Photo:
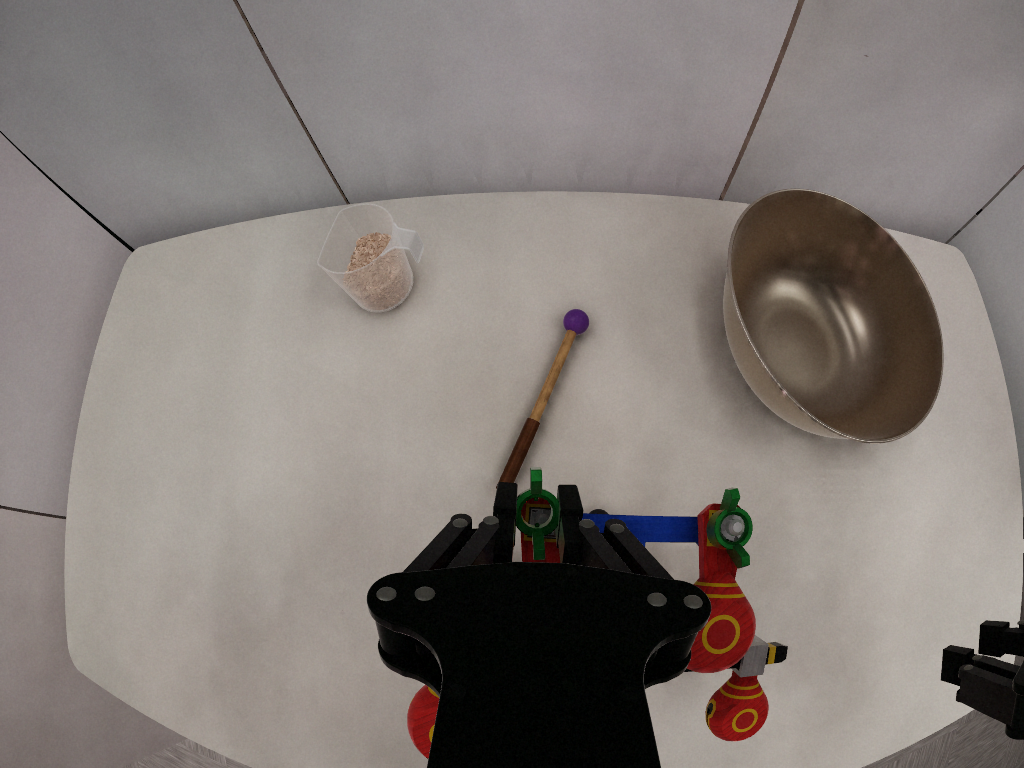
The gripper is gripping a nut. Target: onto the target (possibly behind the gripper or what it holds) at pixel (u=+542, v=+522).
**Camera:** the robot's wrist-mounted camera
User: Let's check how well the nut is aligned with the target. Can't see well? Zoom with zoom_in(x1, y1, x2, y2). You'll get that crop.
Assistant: zoom_in(490, 470, 590, 570)
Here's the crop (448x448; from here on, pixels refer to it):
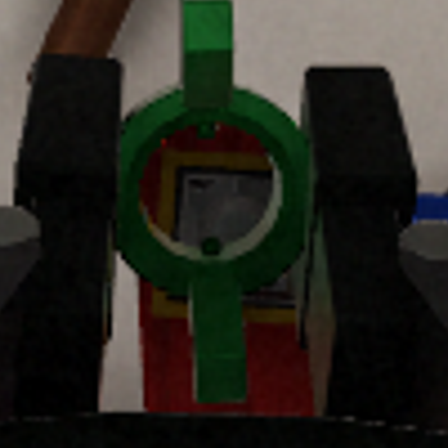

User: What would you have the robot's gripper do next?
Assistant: Swing the nut's back end 3.2° left and 7.2° up in the image, pivoting on its leading end. Shift the nut 2.6 mm right and 4.8 mm down in the image. Then push it straight on.

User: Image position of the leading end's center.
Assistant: (205, 180)

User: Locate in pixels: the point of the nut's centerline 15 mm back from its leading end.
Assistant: (213, 199)

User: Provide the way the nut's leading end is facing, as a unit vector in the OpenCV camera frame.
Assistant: [0.01, 0.18, 0.98]

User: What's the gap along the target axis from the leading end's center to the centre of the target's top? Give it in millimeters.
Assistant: Can't tell exactly from nearly end-on: roughly 0 to 6 mm. A side view would settle it.

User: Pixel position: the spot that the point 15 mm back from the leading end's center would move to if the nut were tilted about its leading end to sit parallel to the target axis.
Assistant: (202, 176)

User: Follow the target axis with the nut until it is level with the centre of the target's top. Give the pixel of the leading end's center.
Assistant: (206, 181)
